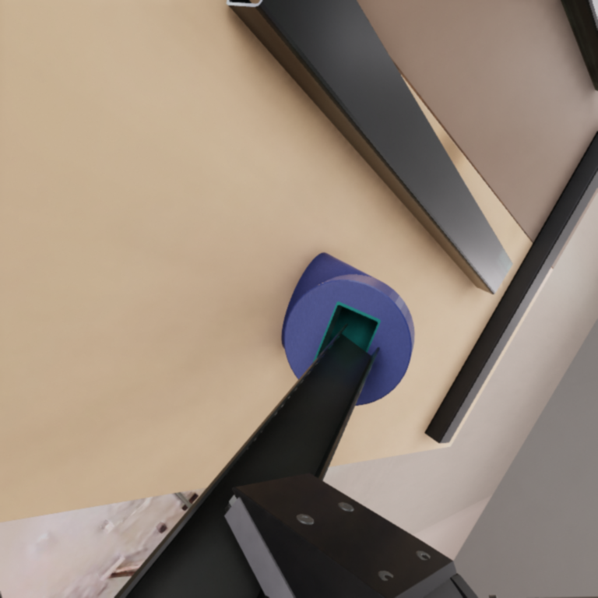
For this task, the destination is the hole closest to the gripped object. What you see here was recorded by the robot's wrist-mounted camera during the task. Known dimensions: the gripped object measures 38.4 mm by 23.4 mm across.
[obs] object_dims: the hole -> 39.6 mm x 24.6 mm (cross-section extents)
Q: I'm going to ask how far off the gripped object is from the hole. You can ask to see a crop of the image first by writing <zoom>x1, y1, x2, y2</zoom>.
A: <zoom>210, 230, 460, 480</zoom>
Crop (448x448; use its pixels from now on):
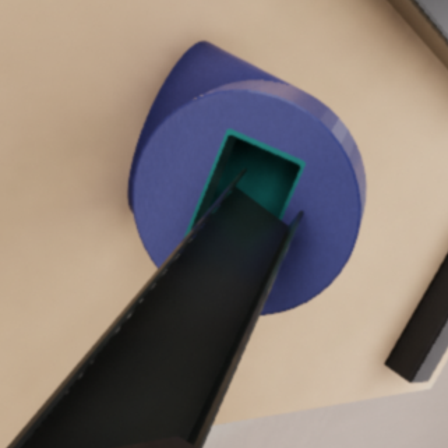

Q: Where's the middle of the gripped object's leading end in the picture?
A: [239, 234]

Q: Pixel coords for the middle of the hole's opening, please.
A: [241, 205]

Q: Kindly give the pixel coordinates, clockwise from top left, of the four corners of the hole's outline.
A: [228, 133], [301, 165], [254, 275], [185, 242]

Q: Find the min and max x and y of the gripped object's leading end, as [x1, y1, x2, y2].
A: [178, 166, 305, 300]

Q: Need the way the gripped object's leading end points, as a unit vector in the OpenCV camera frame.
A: [0.28, -0.17, 0.95]

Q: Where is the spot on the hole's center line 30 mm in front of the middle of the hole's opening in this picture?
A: [220, 231]

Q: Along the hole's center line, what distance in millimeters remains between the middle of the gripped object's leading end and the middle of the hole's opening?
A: 0.4 mm

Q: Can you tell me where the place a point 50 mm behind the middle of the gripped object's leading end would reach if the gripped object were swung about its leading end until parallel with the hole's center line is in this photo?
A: [201, 287]

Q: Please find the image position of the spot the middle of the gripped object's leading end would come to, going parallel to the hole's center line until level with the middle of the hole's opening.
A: [240, 234]

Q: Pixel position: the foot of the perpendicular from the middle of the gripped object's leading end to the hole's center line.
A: [241, 205]

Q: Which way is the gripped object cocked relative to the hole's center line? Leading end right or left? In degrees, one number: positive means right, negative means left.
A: -1

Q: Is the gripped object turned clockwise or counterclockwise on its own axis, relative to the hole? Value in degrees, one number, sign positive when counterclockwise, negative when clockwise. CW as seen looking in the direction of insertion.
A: -14

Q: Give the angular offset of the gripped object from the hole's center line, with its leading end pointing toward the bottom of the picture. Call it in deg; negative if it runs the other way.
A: 0

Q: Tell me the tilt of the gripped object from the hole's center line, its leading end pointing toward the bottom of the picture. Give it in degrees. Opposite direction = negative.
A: 0

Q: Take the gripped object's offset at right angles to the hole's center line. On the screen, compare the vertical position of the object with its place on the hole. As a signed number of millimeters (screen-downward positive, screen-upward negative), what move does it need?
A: -9.7 mm

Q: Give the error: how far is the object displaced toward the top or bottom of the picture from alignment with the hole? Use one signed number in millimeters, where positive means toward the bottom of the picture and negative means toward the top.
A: +9.7 mm
